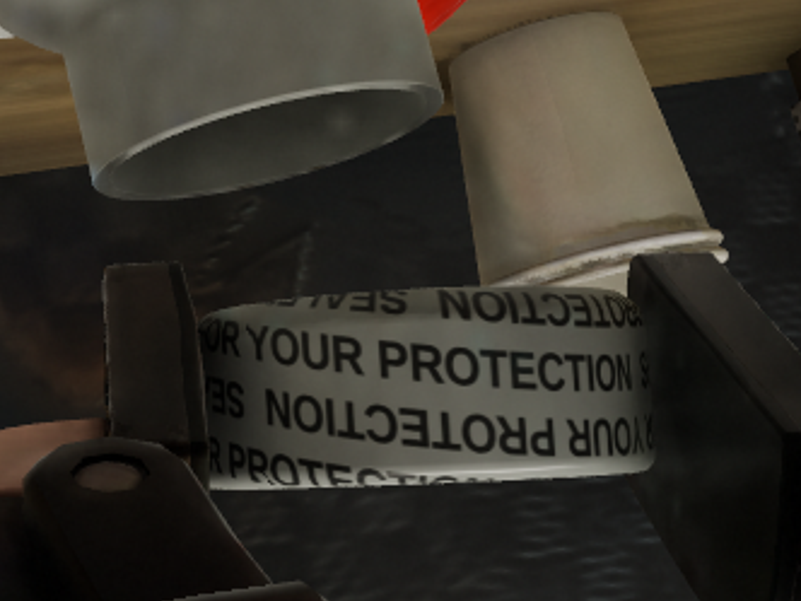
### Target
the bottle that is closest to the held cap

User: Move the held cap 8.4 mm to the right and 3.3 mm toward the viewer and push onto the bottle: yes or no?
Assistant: No. That move goes the wrong way. Tilt the held cap's tail end 10° to the right and 3° toward the viewer, pivoting on its leading end. Move the held cap 8.4 mm to the left and 3.3 mm toward the viewer. Then guide it straight on.

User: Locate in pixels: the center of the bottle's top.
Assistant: (267,146)

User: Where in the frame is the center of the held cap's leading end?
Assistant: (407,306)

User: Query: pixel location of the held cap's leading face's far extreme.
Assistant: (408,322)

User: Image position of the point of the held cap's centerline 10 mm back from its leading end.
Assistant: (415,420)

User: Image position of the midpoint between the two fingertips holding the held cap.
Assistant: (398,355)

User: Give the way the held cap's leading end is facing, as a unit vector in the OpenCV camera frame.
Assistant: [-0.04, -0.99, 0.14]

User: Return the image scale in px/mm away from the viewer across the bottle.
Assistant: 2.5

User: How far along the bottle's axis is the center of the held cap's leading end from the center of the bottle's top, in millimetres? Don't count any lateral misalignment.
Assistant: 16.5 mm

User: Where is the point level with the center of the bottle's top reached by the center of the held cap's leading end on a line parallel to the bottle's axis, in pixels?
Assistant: (361,130)

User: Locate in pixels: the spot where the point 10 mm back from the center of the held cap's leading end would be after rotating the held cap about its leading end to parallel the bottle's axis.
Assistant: (436,417)

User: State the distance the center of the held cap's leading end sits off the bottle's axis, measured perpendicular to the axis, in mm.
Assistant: 9.0
